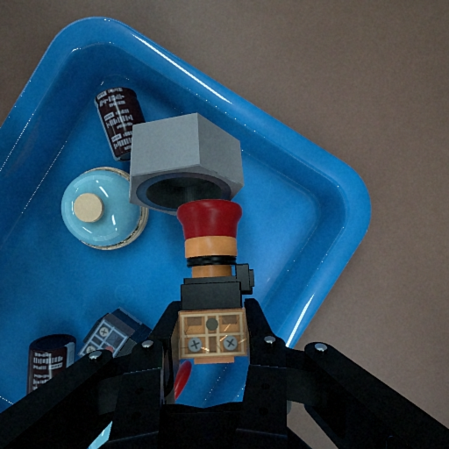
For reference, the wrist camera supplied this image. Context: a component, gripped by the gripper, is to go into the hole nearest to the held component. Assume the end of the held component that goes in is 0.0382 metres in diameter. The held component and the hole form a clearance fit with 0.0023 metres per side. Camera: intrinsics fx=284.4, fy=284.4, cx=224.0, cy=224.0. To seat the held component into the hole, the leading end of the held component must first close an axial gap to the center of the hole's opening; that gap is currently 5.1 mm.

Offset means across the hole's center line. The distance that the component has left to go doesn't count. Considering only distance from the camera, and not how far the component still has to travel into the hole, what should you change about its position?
Move it closer to the camera
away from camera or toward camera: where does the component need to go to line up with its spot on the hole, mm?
toward camera, 5.8 mm
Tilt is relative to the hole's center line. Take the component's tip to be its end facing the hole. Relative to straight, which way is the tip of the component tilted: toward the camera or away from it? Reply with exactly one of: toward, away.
toward
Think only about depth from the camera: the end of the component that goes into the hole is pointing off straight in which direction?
Toward the camera
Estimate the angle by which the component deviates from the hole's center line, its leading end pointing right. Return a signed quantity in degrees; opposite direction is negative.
+0.8
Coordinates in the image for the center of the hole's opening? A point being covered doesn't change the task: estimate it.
(184, 195)
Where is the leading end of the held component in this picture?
(209, 206)
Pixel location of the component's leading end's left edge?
(178, 207)
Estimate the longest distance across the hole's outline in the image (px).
76 px
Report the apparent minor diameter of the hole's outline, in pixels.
32 px
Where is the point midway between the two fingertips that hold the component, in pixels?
(214, 317)
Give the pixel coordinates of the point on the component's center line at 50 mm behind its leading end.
(212, 293)
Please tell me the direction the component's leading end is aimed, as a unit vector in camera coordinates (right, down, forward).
[-0.05, -0.98, 0.21]
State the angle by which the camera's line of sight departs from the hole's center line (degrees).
65.5°
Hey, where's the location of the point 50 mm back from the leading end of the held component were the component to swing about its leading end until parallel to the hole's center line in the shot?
(214, 293)
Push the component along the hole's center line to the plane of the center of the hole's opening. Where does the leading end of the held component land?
(209, 198)
